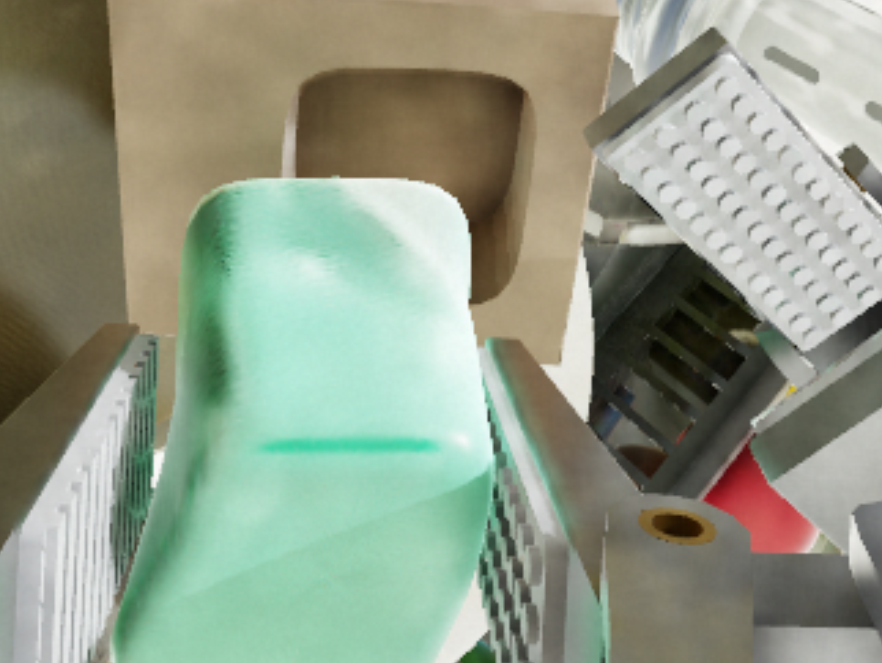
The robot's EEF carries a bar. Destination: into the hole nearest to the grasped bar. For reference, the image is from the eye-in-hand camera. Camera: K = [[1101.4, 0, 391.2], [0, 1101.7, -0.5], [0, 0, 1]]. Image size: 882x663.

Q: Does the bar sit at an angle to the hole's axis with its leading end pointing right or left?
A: Left

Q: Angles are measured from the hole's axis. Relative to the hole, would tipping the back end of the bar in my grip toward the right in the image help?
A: No

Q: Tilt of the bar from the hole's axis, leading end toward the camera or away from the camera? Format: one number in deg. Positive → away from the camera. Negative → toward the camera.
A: +4

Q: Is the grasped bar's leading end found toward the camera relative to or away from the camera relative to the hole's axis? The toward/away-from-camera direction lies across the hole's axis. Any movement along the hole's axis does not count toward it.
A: Away

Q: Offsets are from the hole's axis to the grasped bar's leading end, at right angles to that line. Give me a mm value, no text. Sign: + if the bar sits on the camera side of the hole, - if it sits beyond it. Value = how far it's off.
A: -1.4
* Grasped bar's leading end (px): (321, 317)
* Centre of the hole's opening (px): (403, 191)
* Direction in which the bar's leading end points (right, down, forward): [-0.01, -0.39, 0.92]
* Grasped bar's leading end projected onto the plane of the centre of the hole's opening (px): (339, 192)
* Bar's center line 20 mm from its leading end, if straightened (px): (304, 430)
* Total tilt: 5°
